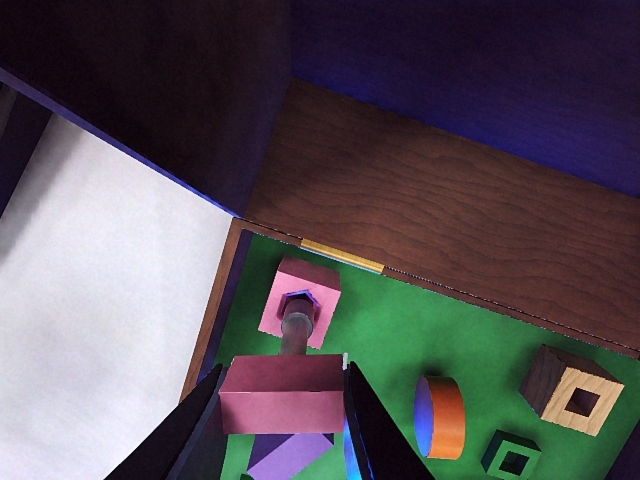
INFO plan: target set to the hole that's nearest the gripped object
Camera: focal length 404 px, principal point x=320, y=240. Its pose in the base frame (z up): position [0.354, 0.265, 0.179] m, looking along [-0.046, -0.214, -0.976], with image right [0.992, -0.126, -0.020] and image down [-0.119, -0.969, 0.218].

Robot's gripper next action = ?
It's lined up and straight, so push it straight in.
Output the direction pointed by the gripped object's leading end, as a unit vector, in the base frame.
[0.00, -0.01, -1.00]
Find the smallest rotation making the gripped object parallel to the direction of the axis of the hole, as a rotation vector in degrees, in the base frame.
[1, 0, 0]
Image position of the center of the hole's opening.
x=299, y=311
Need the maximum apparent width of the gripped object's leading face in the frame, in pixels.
29 px
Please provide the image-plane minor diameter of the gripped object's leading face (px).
27 px
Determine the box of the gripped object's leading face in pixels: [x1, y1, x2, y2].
[285, 298, 314, 326]
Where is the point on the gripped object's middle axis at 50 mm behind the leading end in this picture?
x=287, y=385
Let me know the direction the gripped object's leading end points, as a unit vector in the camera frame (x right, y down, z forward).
[0.02, -0.21, 0.98]
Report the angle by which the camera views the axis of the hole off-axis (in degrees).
23 degrees
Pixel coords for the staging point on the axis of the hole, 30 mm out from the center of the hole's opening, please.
x=292, y=348
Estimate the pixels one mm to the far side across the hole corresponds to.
2.4
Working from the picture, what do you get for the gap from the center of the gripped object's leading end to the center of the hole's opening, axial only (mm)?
1.0 mm
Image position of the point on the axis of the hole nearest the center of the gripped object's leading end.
x=298, y=312
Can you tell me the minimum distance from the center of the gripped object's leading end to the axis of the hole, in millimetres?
0.3 mm
